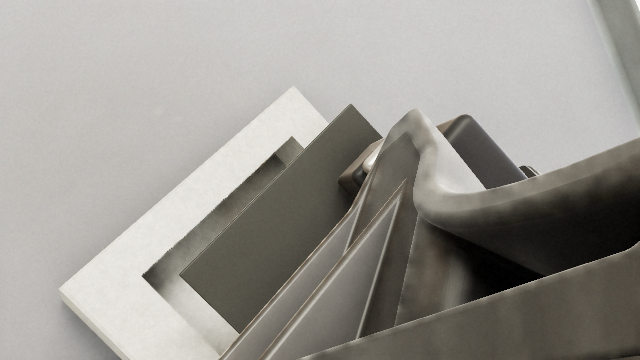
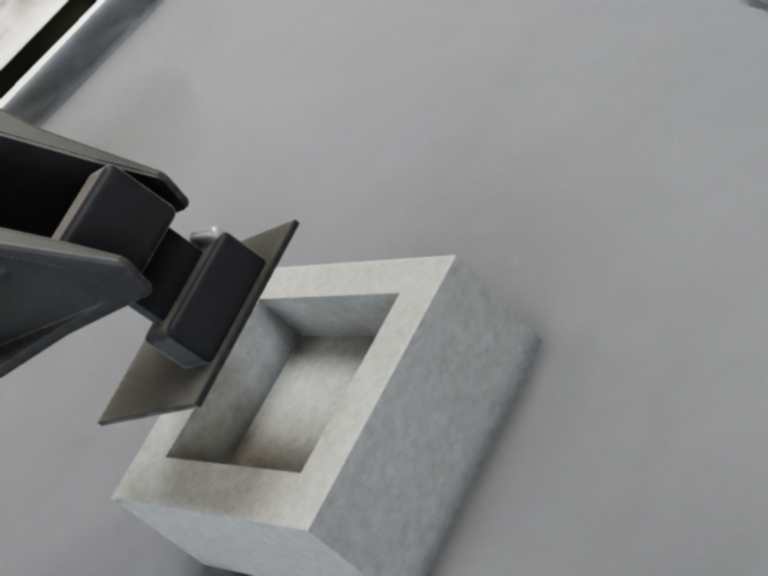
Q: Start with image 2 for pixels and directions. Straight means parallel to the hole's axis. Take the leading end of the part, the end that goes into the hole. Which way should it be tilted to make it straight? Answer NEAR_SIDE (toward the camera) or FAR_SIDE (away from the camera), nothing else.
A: FAR_SIDE
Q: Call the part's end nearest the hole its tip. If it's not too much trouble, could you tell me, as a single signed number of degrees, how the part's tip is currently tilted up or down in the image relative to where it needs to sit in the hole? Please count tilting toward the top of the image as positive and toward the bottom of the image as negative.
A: +5.3°
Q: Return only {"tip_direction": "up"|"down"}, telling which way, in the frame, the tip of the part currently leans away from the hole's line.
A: {"tip_direction": "up"}
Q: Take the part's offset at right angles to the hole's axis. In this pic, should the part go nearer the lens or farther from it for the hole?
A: Farther
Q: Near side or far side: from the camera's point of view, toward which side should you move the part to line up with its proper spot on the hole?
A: Far side
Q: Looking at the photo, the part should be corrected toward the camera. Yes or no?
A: No
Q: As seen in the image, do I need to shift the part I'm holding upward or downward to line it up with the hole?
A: upward
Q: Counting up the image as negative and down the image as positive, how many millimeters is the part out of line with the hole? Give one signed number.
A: +4 mm
